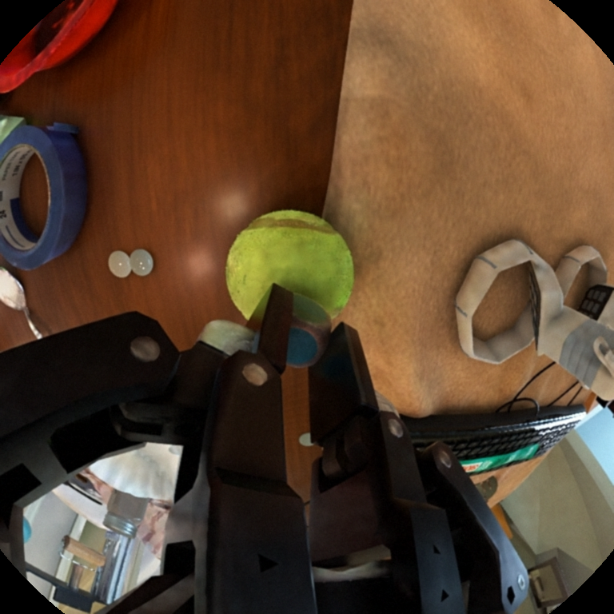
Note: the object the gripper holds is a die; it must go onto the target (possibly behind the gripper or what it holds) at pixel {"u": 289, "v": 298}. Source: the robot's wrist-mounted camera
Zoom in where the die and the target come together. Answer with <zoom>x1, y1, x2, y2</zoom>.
<zoom>250, 260, 350, 360</zoom>
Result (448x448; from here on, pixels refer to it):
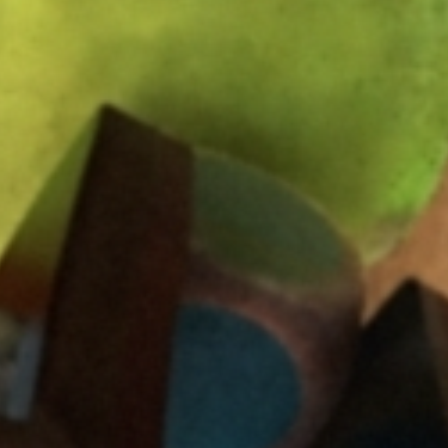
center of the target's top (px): (174, 172)
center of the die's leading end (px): (212, 250)
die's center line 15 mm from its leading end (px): (214, 344)
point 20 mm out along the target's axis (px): (167, 284)
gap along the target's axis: 5.2 mm
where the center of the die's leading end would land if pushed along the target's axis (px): (211, 223)

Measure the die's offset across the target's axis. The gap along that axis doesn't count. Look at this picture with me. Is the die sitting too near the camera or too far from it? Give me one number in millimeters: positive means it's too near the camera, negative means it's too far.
-4.9 mm

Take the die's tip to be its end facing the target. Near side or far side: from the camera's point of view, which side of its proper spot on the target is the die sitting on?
Far side

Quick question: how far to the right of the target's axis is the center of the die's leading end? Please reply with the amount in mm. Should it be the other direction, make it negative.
3.5

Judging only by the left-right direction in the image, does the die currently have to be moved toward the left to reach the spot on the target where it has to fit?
Yes
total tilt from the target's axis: 1 deg
